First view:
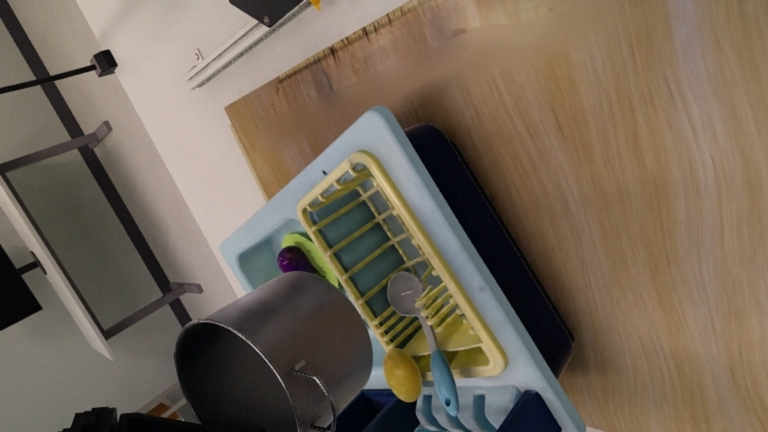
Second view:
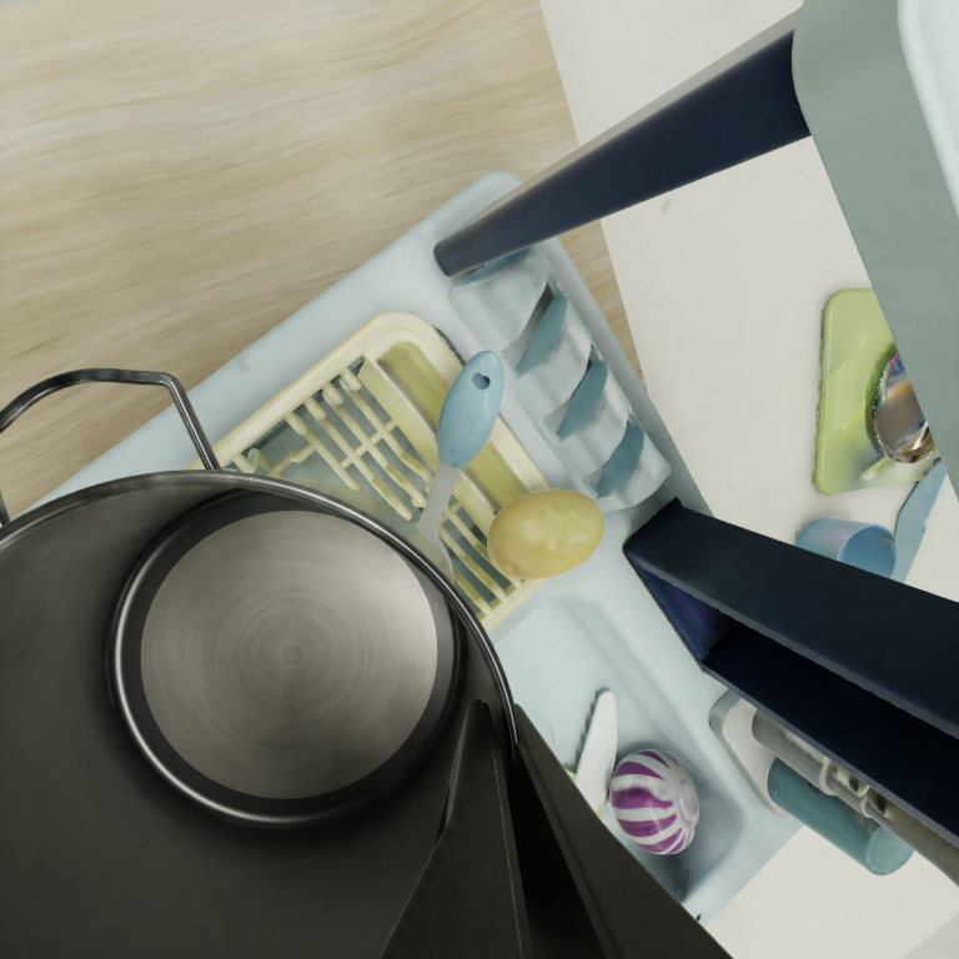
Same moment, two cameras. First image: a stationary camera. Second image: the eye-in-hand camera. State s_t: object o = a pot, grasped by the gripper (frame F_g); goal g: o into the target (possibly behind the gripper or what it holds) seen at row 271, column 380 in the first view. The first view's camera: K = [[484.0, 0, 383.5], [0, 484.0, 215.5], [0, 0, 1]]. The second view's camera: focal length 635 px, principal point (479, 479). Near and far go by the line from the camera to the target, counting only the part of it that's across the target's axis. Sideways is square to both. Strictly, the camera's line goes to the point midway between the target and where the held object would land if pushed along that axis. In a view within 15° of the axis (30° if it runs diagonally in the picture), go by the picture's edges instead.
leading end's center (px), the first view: (317, 333)
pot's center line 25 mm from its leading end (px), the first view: (291, 353)
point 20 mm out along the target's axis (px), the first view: (362, 284)
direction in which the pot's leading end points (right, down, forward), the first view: [0.52, -0.30, 0.80]
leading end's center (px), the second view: (292, 654)
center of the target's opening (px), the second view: (306, 600)
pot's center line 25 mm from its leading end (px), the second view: (271, 687)
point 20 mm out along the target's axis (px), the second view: (310, 620)
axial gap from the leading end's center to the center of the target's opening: 79.8 mm
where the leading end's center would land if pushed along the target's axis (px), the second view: (283, 560)
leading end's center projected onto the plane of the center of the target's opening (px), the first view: (395, 270)
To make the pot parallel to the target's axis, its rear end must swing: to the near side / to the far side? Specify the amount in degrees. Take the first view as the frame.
16° to the far side
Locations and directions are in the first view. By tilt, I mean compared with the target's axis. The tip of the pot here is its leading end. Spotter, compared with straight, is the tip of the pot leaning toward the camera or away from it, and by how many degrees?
Away from the camera, 16°
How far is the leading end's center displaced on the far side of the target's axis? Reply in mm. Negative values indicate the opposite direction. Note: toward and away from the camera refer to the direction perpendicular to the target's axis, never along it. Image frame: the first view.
-17.1
